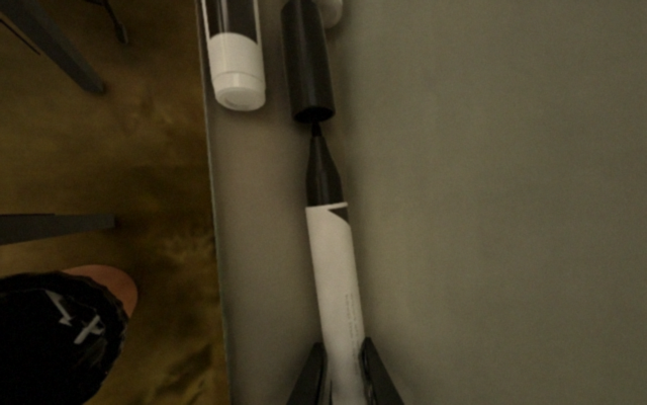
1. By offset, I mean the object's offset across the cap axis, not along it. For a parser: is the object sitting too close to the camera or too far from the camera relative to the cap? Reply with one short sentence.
It is too far from the camera.
